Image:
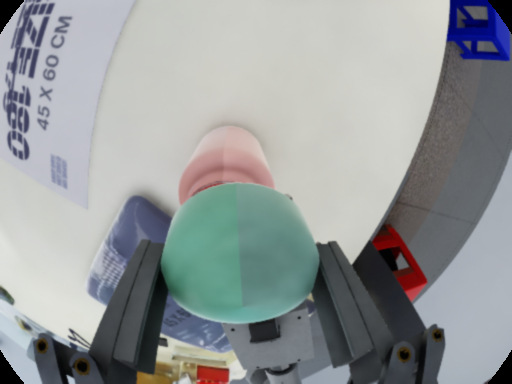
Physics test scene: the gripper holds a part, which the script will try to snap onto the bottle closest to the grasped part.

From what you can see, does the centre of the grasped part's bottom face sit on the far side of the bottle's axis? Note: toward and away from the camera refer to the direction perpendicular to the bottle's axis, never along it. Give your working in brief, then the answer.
Leading end at (239, 239), bottle at (225, 214)
Gap along the axis ≈ 32.8 mm
Pushed straight on, it lands at (237, 206)
Its miss has a component of 8.2 px towards the camera
Scale that way ≈ 1.22 px/mm
Offset = 8.2 / 1.22 = 6.7 mm
So: No

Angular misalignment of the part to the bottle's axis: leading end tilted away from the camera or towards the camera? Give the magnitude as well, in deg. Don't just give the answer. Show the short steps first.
Leading end at (239, 239)
30 mm back along its center line: (241, 285)
If it were straight, that would be at (241, 285)
The difference has a component of 0.1 px away from the camera
At about 1.29 px/mm, that's 0.1 / 1.29 = 0.1 mm
Its back end leans asin(0.1 / 30) = 0° that way
So: 0°

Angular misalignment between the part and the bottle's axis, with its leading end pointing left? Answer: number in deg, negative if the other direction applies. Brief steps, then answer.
Leading end at (239, 239)
30 mm back along its center line: (241, 285)
If it were straight, that would be at (241, 285)
The difference has a component of 0.3 px right
At about 2.32 px/mm, that's 0.3 / 2.32 = 0.1 mm
Its back end leans asin(0.1 / 30) = 0° that way
So: 0

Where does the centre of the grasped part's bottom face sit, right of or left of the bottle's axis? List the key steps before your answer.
Leading end at (239, 239), bottle at (225, 214)
Gap along the axis ≈ 32.8 mm
Pushed straight on, it lands at (237, 206)
Its miss has a component of 12.3 px right
Scale that way ≈ 1.48 px/mm
Offset = 12.3 / 1.48 = 8.3 mm
So: Right
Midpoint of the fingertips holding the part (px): (239, 247)
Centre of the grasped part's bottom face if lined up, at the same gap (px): (223, 248)
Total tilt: 0°
